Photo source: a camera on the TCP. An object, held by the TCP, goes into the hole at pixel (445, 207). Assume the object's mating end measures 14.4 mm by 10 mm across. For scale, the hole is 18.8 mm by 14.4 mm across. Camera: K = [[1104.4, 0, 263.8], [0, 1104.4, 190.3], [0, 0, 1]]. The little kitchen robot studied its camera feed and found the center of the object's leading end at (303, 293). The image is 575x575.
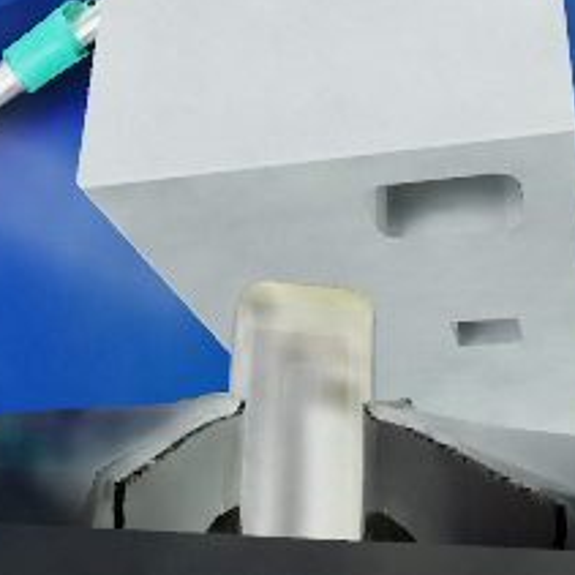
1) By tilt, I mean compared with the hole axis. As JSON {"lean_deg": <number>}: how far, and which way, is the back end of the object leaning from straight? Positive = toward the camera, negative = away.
{"lean_deg": -4}
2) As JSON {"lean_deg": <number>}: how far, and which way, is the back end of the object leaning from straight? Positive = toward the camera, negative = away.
{"lean_deg": -4}
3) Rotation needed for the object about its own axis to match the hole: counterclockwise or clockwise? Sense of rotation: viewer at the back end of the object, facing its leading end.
counterclockwise
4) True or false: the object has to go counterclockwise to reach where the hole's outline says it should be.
True.
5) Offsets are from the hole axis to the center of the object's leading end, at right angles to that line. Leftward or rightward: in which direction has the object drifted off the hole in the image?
Leftward
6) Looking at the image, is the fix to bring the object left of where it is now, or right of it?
The fix is to bring it right.
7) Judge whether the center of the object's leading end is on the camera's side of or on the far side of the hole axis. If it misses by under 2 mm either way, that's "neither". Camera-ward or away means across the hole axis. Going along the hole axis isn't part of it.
camera's side
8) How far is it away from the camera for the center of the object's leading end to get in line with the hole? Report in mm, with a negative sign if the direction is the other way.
10.3
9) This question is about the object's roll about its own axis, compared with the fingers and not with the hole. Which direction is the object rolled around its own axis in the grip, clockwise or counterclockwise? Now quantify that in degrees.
9° clockwise
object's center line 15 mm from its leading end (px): (299, 431)
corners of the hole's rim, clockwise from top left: (357, 188), (518, 170), (529, 226), (381, 240)
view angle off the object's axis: 70°
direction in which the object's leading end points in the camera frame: [0.05, -0.91, 0.42]
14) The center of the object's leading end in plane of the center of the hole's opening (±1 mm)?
no
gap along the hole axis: 15.8 mm
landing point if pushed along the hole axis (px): (306, 166)
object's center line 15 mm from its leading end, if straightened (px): (300, 428)
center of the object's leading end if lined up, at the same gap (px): (451, 329)
